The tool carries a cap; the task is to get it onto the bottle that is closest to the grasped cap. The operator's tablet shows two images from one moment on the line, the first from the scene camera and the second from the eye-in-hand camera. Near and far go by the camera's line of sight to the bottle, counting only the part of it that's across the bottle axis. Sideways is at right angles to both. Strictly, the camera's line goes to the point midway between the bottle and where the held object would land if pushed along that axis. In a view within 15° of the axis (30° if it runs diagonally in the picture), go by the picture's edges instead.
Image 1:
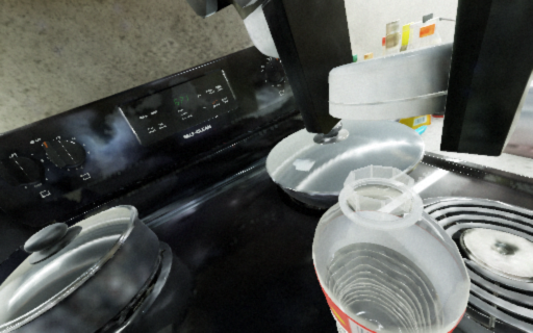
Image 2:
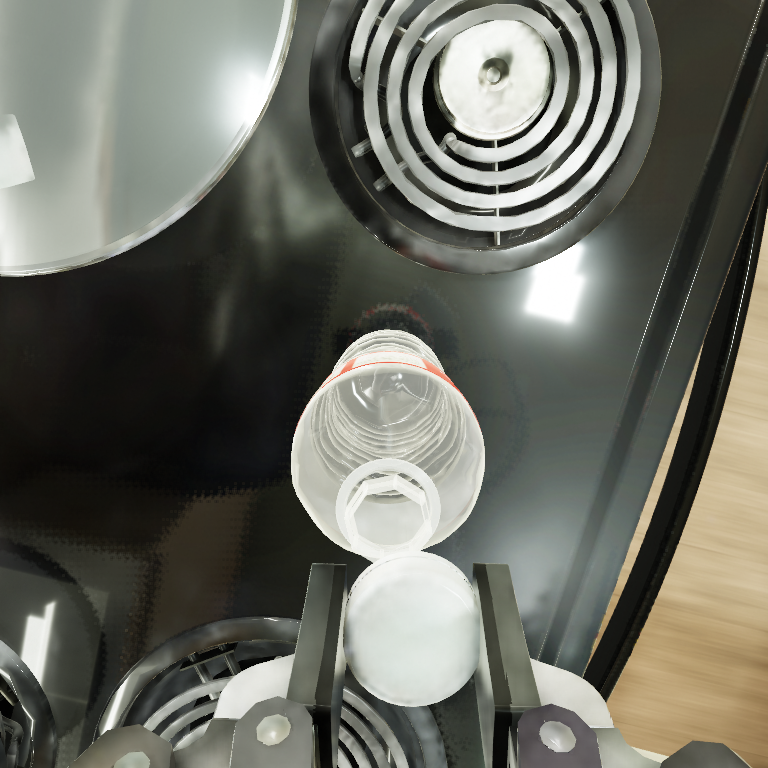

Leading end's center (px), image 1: (387, 105)
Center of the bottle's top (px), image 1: (376, 181)
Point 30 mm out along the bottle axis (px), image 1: (376, 103)
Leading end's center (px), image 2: (411, 615)
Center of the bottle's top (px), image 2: (388, 526)
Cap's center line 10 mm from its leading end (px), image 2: (411, 637)
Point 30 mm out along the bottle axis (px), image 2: (386, 585)
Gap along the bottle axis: 32 mm
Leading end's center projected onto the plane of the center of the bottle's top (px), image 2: (408, 547)
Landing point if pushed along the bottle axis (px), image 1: (385, 195)
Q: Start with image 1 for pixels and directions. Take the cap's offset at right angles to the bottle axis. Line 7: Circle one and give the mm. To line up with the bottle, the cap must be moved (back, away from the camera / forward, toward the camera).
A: Back, away from the camera, 7 mm
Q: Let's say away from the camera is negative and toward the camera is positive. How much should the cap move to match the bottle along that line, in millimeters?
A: -7 mm
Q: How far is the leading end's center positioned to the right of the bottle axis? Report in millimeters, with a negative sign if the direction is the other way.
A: 3
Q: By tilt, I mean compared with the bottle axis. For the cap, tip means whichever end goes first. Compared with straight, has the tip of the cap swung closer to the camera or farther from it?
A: closer
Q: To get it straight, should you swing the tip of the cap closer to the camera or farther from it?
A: farther
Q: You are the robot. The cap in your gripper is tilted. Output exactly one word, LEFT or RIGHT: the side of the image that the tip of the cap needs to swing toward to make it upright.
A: RIGHT
